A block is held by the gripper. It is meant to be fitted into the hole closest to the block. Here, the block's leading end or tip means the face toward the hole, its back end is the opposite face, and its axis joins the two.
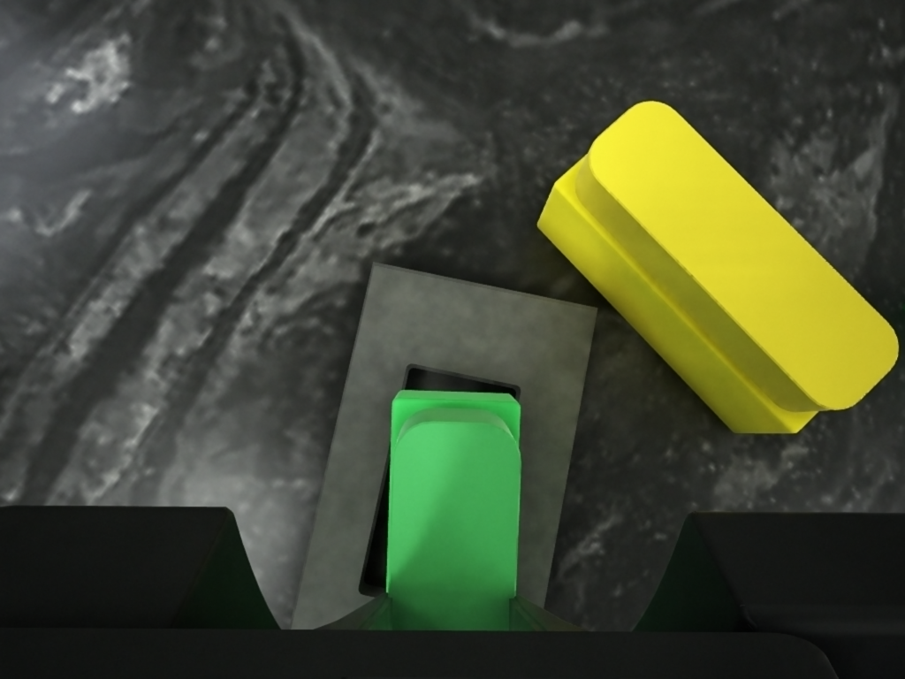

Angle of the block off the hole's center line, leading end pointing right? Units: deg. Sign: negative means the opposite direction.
-0.3
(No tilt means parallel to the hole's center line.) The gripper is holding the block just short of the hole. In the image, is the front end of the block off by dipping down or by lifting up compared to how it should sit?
up
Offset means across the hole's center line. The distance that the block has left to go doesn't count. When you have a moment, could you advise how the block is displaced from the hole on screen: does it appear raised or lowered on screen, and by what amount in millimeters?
Lowered, 4.5 mm
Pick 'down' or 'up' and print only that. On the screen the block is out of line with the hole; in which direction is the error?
down
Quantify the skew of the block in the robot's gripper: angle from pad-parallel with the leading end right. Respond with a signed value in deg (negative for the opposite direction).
-0.6
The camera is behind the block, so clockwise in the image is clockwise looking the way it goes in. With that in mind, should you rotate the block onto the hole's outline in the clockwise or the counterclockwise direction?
Rotate it in the clockwise direction.
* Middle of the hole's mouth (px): (441, 487)
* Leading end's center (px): (451, 506)
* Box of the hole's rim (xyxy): [357, 362, 521, 619]
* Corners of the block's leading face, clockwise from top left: (397, 389), (512, 393), (503, 620), (390, 617)
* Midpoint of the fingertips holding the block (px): (446, 609)
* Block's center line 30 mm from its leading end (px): (452, 544)
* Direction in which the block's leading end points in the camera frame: [-0.02, -0.05, 1.00]
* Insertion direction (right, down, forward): [-0.01, 0.14, 0.99]
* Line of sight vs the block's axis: 16.6 degrees
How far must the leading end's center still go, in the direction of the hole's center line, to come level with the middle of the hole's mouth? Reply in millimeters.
Hard to tell when looking along the axis: probably 0 to 10 mm. A side view would help.
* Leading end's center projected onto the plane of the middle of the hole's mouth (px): (450, 503)
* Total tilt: 10.6 degrees
